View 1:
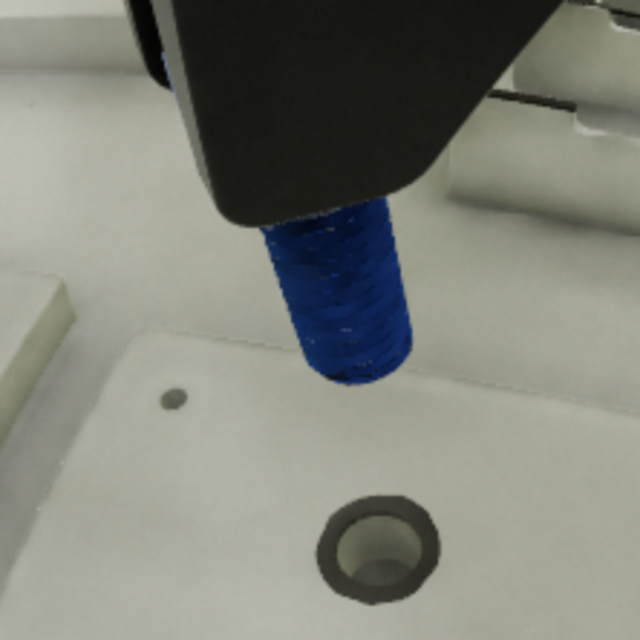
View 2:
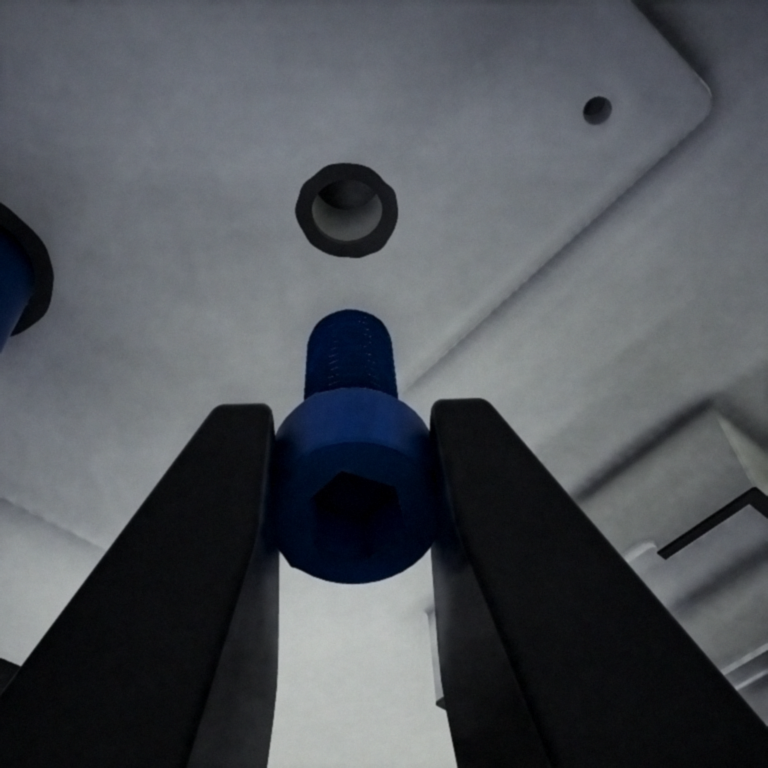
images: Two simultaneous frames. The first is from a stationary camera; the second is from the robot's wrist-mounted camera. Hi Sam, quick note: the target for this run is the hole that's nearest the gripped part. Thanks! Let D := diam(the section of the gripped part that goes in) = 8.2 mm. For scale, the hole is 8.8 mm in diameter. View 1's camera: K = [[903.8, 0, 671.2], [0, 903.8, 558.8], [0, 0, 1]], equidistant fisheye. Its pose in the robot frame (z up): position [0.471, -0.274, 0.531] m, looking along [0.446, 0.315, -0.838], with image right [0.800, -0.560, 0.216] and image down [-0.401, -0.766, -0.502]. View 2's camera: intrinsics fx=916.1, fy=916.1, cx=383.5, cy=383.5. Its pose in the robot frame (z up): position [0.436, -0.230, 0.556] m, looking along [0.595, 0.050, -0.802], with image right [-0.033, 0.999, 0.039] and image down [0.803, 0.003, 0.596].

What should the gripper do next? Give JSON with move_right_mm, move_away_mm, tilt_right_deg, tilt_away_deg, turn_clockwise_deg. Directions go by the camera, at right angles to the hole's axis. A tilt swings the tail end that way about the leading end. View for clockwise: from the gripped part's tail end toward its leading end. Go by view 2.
{"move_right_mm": 0.0, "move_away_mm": 0.1, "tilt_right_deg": 0, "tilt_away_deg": 8, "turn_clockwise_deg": 0}
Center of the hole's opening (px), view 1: (378, 547)
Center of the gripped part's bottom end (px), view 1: (358, 343)
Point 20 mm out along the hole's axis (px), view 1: (365, 422)
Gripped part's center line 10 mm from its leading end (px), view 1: (332, 247)
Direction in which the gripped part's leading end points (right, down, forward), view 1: [-0.10, 0.44, 0.89]
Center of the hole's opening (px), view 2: (347, 212)
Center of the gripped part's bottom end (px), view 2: (349, 344)
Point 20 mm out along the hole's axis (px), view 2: (348, 295)
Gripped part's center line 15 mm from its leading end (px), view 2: (352, 422)
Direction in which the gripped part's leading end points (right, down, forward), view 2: [-0.05, -0.48, 0.88]
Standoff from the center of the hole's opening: 29 mm
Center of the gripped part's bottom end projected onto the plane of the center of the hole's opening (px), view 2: (347, 212)
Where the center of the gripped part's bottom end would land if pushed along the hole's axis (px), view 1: (377, 547)
